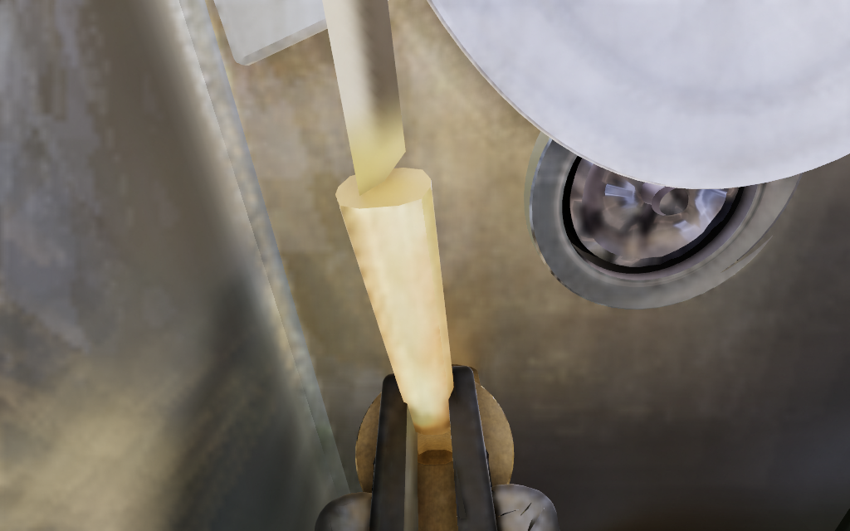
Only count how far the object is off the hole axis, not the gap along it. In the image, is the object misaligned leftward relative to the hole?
No
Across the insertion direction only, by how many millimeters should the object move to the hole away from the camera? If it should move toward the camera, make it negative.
-3.4 mm
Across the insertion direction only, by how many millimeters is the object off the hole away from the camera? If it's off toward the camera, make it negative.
+3.4 mm
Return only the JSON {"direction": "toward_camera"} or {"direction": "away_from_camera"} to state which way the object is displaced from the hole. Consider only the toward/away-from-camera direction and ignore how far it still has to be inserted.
{"direction": "away_from_camera"}
